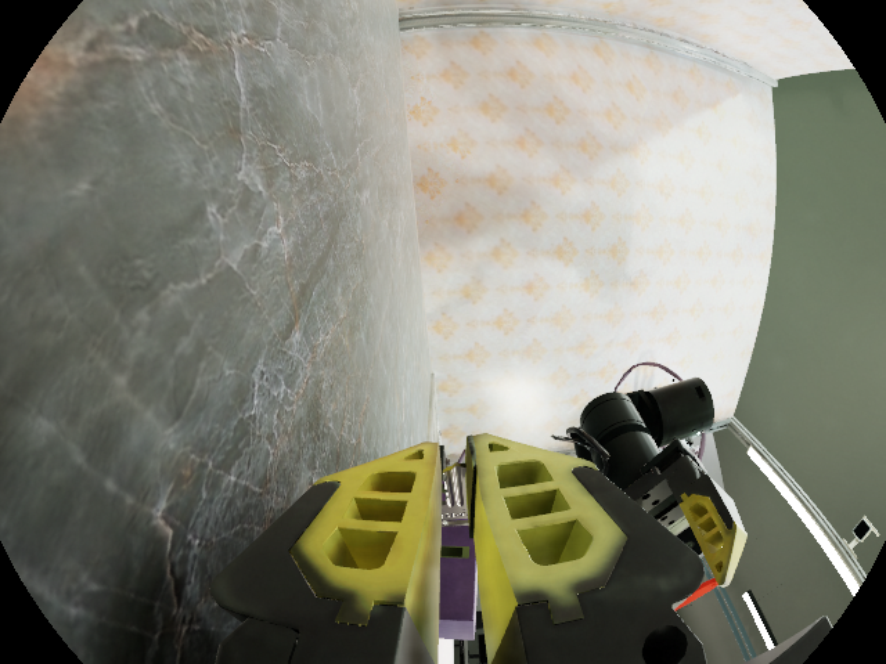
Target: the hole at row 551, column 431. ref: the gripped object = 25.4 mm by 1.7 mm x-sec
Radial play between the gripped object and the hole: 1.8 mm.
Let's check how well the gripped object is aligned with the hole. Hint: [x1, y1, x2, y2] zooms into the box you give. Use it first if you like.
[320, 360, 550, 590]
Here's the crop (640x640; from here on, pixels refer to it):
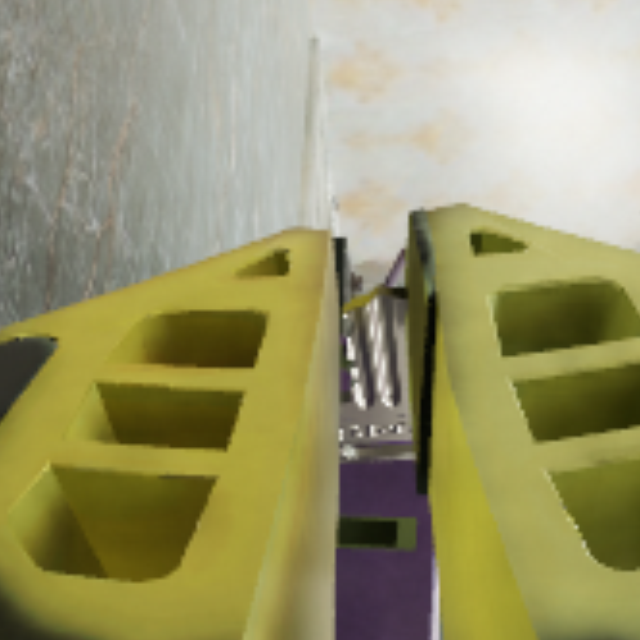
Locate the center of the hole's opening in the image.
(310, 530)
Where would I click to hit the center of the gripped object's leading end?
(394, 455)
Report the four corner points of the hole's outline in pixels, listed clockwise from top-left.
(229, 511), (398, 520), (396, 546), (224, 537)
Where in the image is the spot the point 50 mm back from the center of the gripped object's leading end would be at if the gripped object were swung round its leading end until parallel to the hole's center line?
(373, 221)
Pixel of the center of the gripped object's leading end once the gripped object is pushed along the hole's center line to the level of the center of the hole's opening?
(401, 531)
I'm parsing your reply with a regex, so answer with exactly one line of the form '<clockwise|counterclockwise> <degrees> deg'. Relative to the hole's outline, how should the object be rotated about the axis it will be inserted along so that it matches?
clockwise 6 deg
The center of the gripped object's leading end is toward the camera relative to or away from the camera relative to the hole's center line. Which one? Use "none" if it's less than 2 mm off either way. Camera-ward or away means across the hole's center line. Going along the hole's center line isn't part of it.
Toward
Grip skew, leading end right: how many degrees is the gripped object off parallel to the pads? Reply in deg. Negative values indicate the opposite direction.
2
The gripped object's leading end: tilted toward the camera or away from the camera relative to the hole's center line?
Away
